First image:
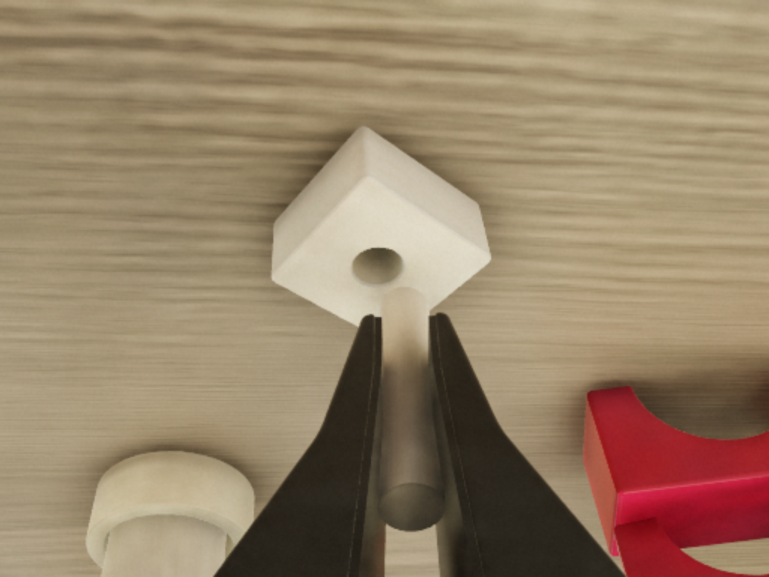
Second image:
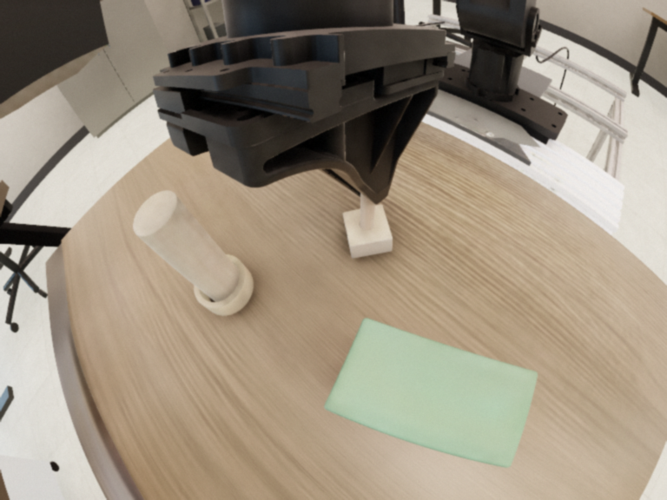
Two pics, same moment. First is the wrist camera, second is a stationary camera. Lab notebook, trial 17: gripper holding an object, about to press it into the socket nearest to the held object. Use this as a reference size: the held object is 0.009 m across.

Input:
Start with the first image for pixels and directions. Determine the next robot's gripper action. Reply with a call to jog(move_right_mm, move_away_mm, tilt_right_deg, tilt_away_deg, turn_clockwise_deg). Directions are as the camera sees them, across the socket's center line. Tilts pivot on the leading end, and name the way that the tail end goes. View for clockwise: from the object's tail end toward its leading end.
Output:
jog(-4.0, -4.6, 3, 12, 0)
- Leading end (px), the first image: (403, 307)
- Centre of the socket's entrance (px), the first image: (378, 269)
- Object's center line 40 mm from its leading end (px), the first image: (409, 462)
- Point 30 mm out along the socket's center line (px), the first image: (388, 398)
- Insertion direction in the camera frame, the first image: [-0.06, -0.69, 0.72]
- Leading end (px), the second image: (367, 225)
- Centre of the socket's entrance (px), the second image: (366, 223)
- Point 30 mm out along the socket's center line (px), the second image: (363, 194)
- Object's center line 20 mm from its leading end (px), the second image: (367, 201)
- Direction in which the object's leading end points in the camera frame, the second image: [0.05, 0.68, 0.74]
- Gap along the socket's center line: 5.8 mm
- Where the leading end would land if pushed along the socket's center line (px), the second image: (367, 230)
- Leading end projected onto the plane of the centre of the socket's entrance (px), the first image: (401, 285)
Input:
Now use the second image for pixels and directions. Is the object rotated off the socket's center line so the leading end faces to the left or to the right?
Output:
Left
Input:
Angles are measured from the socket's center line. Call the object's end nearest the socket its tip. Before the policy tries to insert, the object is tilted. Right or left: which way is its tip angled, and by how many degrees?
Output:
Left, 6 degrees
